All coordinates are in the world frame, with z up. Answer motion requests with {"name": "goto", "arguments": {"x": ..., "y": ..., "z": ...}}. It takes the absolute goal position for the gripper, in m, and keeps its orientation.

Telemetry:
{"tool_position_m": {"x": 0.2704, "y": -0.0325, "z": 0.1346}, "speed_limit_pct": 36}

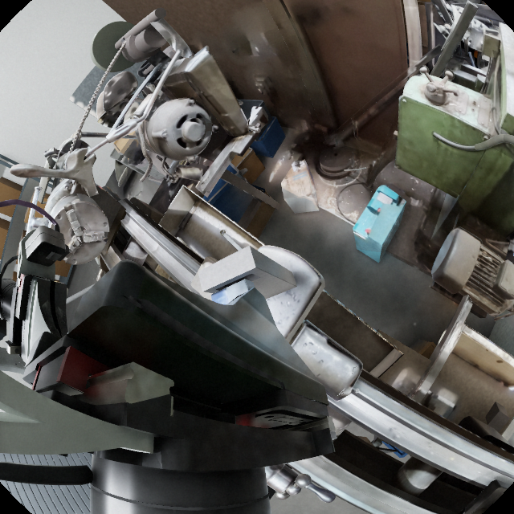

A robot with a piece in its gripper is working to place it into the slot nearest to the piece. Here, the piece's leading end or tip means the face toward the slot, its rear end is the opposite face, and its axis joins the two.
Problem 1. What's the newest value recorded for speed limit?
36%
